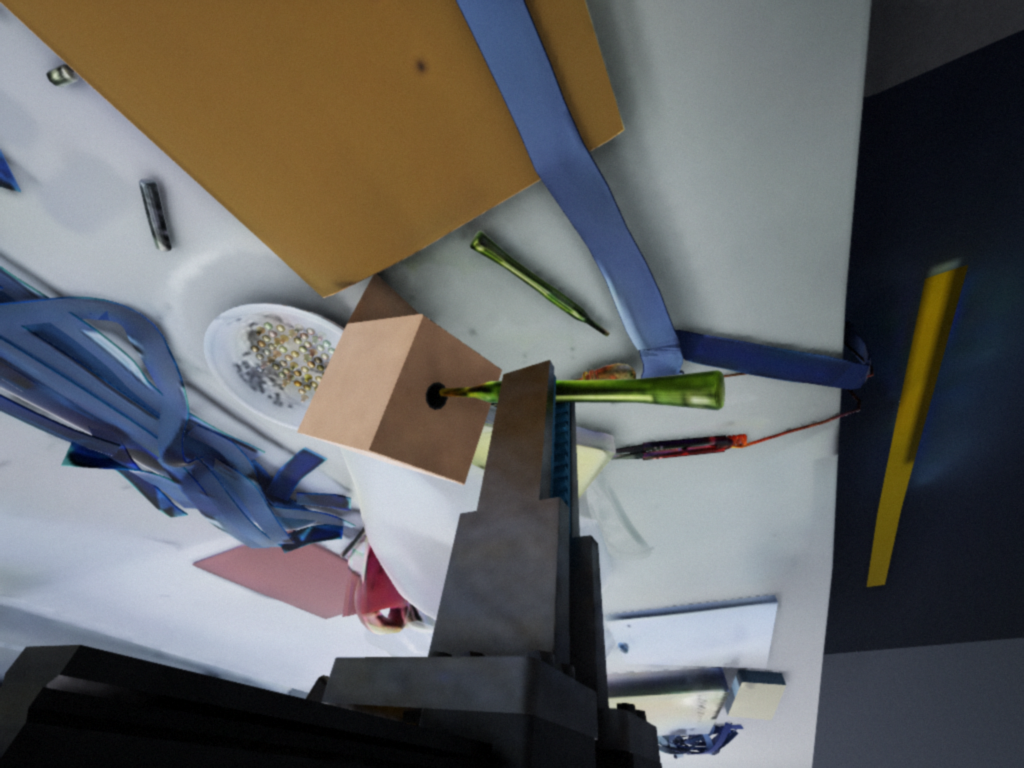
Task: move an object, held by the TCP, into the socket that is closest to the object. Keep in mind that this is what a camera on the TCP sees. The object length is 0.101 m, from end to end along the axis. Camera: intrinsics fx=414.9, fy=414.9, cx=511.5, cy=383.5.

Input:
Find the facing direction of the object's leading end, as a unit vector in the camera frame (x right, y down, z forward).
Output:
[-0.81, 0.02, 0.58]
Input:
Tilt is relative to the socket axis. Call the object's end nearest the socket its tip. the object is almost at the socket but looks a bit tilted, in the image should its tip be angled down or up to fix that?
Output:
its tip should be angled up.
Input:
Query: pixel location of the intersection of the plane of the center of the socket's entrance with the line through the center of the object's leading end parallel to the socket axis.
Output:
(437, 392)
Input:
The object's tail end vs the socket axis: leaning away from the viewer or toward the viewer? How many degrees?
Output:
away, 6°
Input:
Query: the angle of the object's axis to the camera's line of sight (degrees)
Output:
45°
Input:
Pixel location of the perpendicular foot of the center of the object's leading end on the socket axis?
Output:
(441, 396)
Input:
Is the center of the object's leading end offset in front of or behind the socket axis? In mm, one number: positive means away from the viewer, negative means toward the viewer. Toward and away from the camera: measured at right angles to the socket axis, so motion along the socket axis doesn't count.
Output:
0
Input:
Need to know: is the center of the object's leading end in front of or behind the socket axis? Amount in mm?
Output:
0 mm
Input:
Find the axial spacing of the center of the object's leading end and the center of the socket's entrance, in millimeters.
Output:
3 mm
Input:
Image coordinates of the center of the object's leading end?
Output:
(442, 392)
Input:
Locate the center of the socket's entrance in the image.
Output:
(436, 396)
